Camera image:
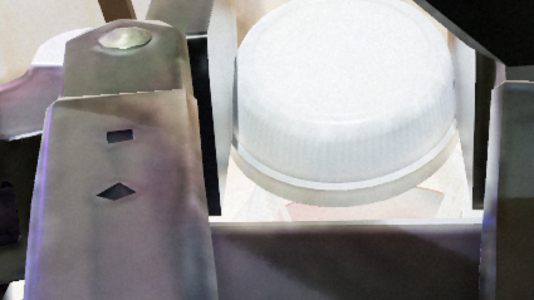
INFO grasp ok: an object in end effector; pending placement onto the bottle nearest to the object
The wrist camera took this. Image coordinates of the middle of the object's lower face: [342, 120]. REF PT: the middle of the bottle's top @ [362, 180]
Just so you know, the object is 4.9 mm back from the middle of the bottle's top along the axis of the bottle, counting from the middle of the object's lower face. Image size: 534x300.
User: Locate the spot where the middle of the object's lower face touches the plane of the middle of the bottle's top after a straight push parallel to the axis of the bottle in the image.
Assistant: [344, 141]

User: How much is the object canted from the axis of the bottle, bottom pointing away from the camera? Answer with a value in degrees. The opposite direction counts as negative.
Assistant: -11

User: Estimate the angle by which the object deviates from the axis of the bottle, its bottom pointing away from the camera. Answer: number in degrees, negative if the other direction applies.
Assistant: -11

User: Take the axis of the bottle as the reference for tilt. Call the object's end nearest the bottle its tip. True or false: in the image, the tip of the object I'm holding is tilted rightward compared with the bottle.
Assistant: False

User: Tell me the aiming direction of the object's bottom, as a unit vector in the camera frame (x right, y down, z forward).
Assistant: [0.07, 0.75, 0.66]

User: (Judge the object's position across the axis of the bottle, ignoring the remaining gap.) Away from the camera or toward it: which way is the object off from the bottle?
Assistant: away

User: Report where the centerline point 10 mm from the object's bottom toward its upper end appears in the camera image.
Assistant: [340, 62]
